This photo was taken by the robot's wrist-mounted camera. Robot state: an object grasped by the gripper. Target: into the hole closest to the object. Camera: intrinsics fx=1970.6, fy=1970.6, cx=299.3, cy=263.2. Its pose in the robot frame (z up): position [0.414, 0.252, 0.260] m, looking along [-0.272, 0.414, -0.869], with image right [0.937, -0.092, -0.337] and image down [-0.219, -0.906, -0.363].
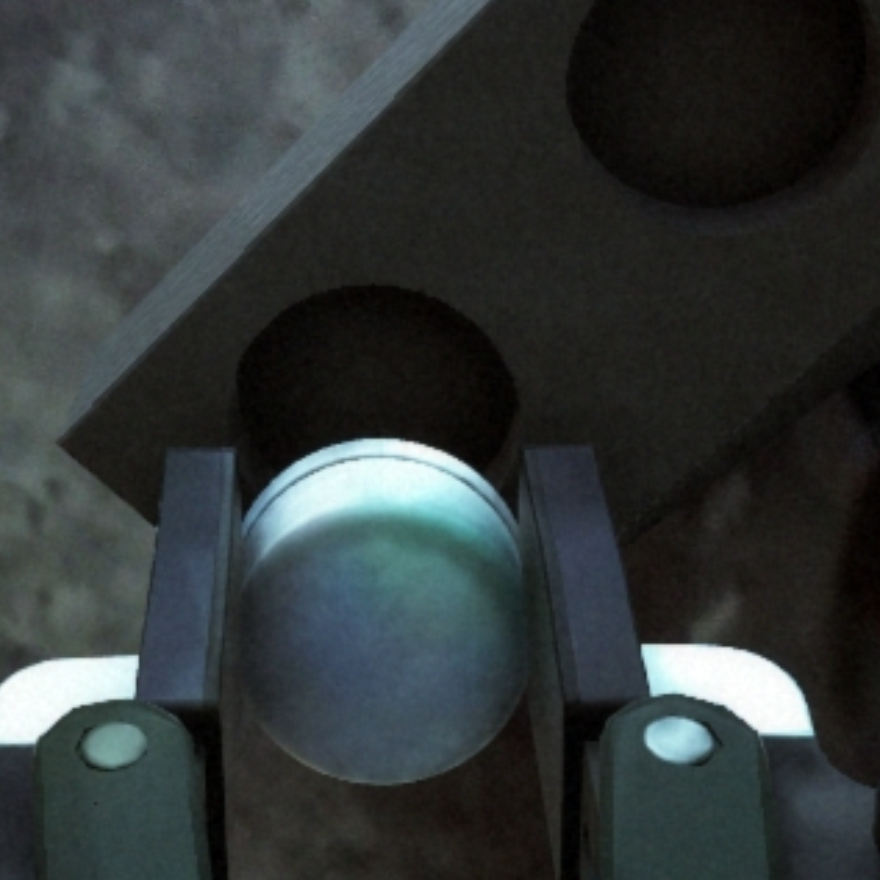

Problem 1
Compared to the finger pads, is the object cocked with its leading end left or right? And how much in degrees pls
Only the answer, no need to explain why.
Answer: Left, 1 degree
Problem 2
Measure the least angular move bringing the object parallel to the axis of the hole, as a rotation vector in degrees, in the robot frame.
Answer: [5, -4, -5]
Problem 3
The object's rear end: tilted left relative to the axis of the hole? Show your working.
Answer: Leading end at (379, 581)
10 mm back along its center line: (383, 621)
If it were straight, that would be at (375, 633)
The difference has a component of 7.1 px right
At about 10.94 px/mm, that's 7.1 / 10.94 = 0.6 mm
Its rear end leans asin(0.6 / 10) = 3° that way, so its leading end points left
So: No
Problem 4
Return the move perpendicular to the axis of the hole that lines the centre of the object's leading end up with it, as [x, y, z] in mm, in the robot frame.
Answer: [1.9, 7.7, 7.0]
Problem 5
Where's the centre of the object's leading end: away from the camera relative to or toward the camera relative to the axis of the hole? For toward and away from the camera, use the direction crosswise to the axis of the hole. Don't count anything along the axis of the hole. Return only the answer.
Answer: Away
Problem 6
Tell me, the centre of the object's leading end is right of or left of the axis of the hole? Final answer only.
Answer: Right
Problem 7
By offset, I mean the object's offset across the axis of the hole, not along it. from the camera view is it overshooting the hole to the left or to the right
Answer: to the right
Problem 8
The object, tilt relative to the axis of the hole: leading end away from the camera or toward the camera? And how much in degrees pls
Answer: Away, 7 degrees
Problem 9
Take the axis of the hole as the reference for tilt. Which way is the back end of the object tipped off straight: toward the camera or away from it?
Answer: The back end is tipped toward the camera.
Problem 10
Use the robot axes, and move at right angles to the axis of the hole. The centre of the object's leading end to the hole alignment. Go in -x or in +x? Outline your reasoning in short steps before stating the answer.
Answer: Move right ≈ -1.9 mm, along [0.93, -0.19, -0.32]
Move away from the camera ≈ -10.4 mm, along [-0.36, -0.71, -0.61]
x: -1.9 × 0.93 + -10.4 × -0.36 = 2.0 mm
So: +x
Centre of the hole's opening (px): (373, 421)
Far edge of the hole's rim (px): (362, 552)
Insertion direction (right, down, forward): [0.07, -0.33, 0.94]
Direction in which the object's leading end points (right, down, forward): [0.00, -0.21, 0.98]
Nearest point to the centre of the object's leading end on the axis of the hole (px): (367, 482)
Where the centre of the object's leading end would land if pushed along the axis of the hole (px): (384, 515)
